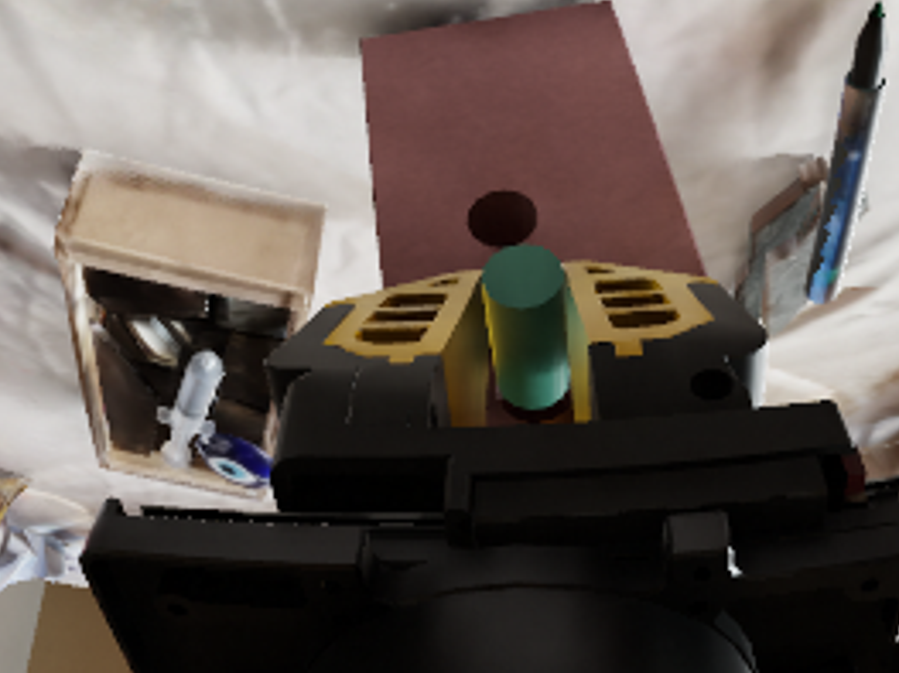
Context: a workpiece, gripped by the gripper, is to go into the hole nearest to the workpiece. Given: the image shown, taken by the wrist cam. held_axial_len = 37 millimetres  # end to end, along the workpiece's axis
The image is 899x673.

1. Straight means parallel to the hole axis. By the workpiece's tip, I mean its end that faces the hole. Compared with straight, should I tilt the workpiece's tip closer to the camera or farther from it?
Farther from the camera.
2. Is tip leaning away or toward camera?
toward
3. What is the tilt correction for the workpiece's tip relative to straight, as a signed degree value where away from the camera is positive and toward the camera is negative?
+4.1°
